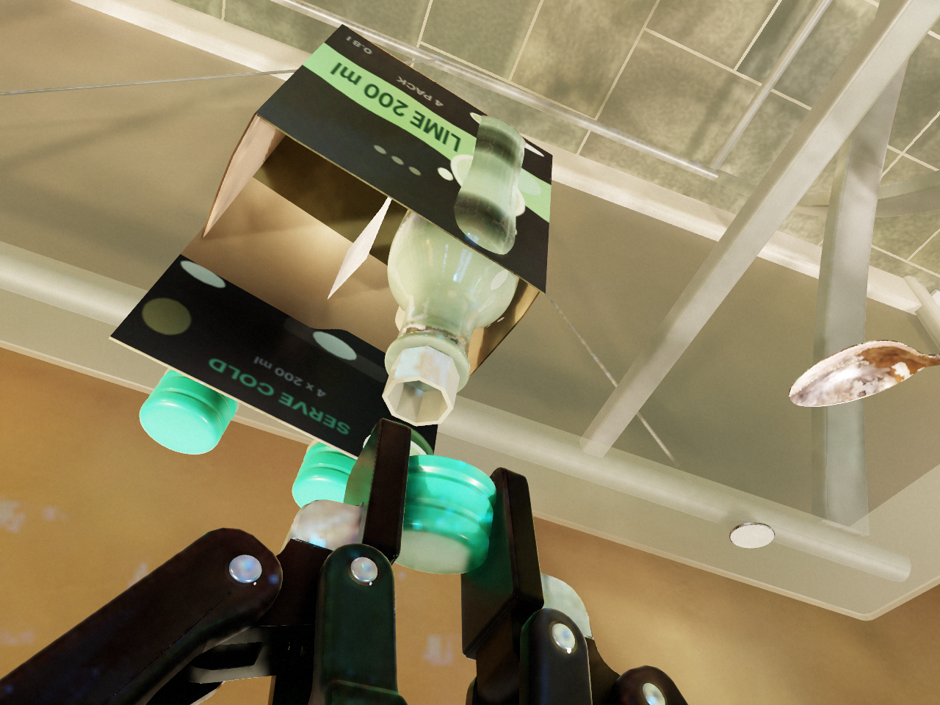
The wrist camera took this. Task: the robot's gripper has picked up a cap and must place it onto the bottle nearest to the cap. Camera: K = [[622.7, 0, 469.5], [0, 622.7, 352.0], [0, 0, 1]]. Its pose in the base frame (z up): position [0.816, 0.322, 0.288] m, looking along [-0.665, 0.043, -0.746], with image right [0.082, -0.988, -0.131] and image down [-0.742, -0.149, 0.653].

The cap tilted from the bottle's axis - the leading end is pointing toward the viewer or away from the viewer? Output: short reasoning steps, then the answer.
If it were straight, the cap would be seen about 54° from end-on
It's seen about 63° from end-on
Its back end leans 63 - 54 = 9° away from the viewer, so its leading end points toward the viewer
Answer: toward
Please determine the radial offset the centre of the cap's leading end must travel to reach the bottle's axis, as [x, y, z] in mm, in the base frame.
[-13.0, 12.3, 0.0]
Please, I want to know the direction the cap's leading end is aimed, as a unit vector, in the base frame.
[0.16, -0.01, -0.99]
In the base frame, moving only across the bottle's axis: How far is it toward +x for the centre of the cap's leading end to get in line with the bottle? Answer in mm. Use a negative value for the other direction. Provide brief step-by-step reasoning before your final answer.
Move to the right ≈ -10.7 mm, along [-0.11, -0.99, 0.00]
Move away from the viewer ≈ 14.3 mm, along [-0.99, 0.11, 0.00]
x: -10.7 × -0.11 + 14.3 × -0.99 = -13.0 mm
Answer: -13.0
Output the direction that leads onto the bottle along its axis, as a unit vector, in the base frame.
[0.00, 0.00, -1.00]
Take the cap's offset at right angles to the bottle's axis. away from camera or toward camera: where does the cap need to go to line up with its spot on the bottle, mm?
away from camera, 14.3 mm
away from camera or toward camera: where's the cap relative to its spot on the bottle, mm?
toward camera, 14.3 mm
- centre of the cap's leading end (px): (441, 483)
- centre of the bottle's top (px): (417, 402)
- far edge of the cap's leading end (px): (433, 506)
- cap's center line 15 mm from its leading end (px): (428, 545)
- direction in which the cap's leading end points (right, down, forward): [0.15, -0.76, 0.63]
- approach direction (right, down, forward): [0.13, -0.65, 0.75]
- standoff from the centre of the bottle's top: 36.2 mm
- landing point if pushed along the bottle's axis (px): (463, 376)
